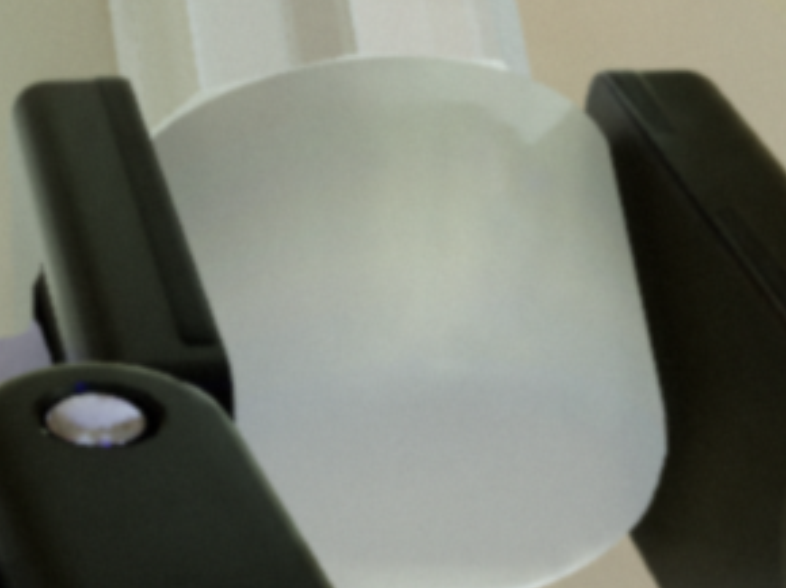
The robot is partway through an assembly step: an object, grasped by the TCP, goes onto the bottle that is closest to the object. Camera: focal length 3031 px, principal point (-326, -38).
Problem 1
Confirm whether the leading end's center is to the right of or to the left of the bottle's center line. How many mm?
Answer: Right, 0.6 mm

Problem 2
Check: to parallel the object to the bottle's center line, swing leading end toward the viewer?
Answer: Yes
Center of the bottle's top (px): (332, 127)
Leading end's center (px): (357, 204)
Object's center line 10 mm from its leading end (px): (382, 358)
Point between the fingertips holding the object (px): (347, 228)
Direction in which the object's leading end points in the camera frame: [0.01, -0.78, 0.63]
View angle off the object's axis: 57°
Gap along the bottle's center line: 4.7 mm
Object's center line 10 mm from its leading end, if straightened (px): (387, 377)
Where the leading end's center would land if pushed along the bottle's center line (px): (343, 126)
